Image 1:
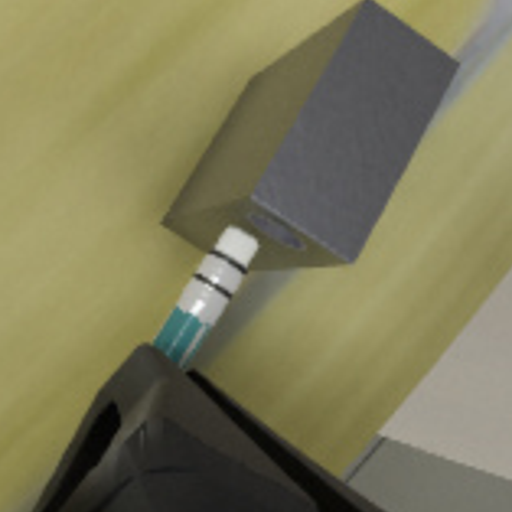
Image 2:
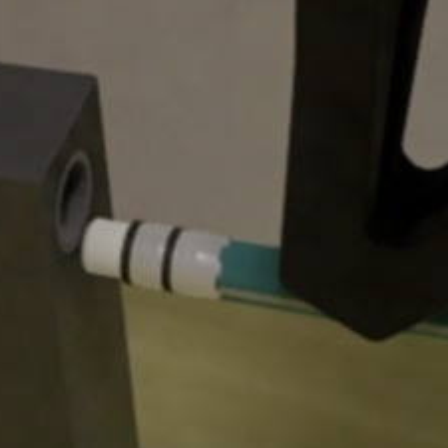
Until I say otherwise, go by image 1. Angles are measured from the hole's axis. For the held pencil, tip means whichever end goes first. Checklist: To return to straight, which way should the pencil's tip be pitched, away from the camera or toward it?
The tip should be pitched 2.5° away from the camera.
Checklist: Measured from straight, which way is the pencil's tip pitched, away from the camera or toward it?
The tip is pitched 2.5° toward the camera.
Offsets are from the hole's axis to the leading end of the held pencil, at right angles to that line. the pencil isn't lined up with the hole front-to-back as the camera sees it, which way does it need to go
forward, toward the camera
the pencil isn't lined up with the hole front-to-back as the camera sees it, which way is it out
back, away from the camera
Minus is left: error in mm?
-5 mm
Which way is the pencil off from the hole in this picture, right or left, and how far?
Left, 5 mm
